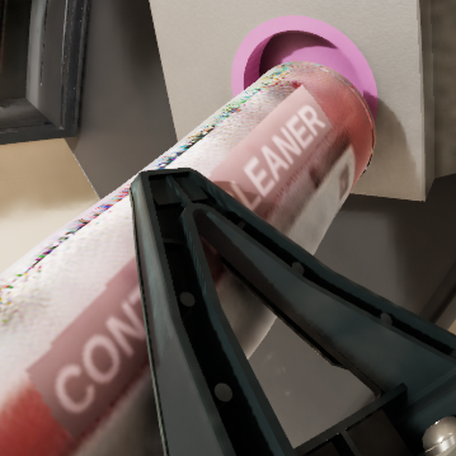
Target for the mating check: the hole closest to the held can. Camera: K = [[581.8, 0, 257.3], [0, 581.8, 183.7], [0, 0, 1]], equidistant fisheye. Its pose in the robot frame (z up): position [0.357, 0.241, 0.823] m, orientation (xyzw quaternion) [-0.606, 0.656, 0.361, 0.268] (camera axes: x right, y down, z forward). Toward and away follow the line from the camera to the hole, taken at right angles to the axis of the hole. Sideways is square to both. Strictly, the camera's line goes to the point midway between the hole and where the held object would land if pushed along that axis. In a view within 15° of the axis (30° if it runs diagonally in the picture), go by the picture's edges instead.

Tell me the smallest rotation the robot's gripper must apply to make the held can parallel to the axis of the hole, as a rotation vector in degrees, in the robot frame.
[0, 0, 0]

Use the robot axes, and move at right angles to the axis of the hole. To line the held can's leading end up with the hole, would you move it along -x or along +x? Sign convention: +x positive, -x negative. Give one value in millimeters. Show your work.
Move toward the bottom of the picture ≈ -10.6 mm, along [-0.79, -0.39, -0.47]
Move to the far side ≈ 5.4 mm, along [-0.50, 0.85, 0.13]
x: -10.6 × -0.79 + 5.4 × -0.5 = 5.7 mm
Answer: 5.7

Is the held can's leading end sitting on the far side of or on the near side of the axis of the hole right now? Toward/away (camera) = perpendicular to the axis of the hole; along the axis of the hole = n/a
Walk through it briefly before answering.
Leading end at (310, 127), hole at (301, 94)
Gap along the axis ≈ 19.8 mm
Pushed straight in, it lands at (330, 106)
Its miss has a component of 12.8 px to the near side
Scale that way ≈ 2.35 px/mm
Offset = 12.8 / 2.35 = 5.4 mm
Answer: Near side

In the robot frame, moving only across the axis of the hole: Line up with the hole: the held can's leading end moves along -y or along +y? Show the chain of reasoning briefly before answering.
Move toward the bottom of the picture ≈ -10.6 mm, along [-0.79, -0.39, -0.47]
Move to the far side ≈ 5.4 mm, along [-0.50, 0.85, 0.13]
y: -10.6 × -0.39 + 5.4 × 0.85 = 8.7 mm
Answer: +y

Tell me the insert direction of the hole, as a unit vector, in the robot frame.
[0.35, 0.34, -0.87]

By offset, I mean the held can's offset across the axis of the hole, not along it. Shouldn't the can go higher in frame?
Yes

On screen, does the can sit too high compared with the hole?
No

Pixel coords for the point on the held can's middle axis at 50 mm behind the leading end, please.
(240, 201)

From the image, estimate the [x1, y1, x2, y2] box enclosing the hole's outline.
[243, 30, 363, 154]

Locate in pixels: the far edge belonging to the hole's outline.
(263, 132)

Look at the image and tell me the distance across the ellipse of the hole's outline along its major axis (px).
131 px

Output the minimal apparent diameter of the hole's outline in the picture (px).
111 px

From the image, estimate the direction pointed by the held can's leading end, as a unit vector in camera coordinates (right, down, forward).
[0.44, -0.47, 0.76]

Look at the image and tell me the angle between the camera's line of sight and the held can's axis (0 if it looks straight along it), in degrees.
33°

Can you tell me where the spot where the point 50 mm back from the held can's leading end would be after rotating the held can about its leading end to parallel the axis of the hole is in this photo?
(241, 201)

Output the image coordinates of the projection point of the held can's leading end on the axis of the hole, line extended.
(278, 114)
